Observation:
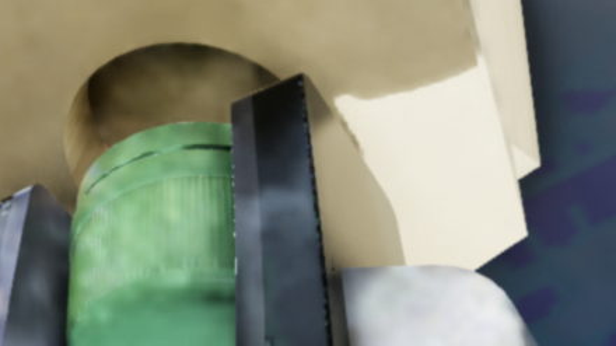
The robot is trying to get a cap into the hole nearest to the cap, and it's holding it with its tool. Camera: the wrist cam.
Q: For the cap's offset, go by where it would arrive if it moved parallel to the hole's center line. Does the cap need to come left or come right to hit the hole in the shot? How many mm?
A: Left, 1.9 mm
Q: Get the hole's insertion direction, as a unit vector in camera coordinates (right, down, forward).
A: [0.16, -0.52, 0.84]
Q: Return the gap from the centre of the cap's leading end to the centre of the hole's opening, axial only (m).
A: 0.0080
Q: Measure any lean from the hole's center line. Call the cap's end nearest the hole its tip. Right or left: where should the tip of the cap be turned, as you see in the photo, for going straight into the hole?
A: right
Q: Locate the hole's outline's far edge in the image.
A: (166, 252)
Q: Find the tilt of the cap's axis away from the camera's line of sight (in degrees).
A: 49.0
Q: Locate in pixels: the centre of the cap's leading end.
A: (196, 205)
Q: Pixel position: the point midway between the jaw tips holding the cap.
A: (187, 203)
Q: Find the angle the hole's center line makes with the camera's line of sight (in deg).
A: 36.3
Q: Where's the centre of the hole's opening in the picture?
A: (190, 157)
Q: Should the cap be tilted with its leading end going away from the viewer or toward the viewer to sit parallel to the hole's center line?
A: Away
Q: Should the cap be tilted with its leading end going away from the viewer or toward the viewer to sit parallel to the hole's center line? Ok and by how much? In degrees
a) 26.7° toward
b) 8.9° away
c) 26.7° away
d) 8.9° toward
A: b
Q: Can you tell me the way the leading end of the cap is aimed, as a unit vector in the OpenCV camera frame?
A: [-0.02, -0.68, 0.73]
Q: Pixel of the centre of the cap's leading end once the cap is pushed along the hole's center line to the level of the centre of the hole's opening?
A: (207, 161)
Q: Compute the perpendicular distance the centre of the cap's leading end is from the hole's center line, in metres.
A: 0.0019
